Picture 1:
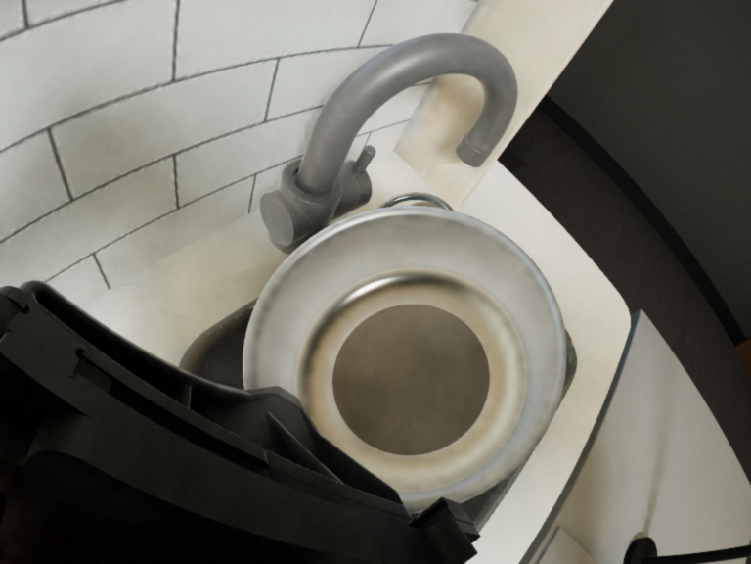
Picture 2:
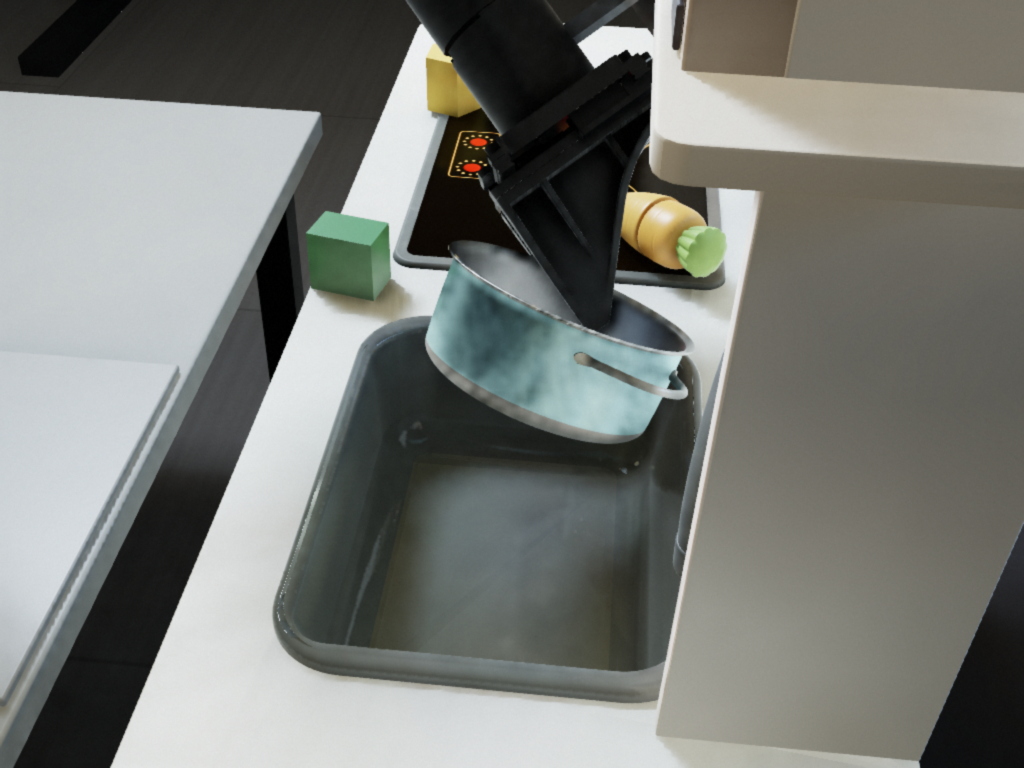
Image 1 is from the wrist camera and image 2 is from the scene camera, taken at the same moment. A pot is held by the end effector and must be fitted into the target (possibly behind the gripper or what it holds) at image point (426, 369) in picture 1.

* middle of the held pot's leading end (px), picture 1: [410, 376]
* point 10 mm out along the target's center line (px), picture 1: [434, 363]
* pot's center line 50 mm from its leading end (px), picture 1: [398, 341]
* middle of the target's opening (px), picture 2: [510, 467]
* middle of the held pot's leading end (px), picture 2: [529, 396]
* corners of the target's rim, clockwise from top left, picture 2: [377, 316], [686, 340], [696, 679], [271, 639]
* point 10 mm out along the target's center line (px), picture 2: [510, 451]
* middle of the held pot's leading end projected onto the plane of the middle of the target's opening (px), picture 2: [527, 434]
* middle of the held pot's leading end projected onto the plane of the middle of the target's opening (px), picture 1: [391, 388]

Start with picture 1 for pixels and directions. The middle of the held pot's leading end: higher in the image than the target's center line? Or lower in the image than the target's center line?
lower

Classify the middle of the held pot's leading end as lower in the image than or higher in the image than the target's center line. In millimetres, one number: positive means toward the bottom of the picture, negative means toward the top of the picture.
13.1

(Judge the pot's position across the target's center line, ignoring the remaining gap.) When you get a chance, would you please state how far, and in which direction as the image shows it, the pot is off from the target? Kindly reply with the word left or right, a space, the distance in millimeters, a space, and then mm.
left 21.5 mm

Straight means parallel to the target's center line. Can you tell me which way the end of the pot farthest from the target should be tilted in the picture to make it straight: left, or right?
Right
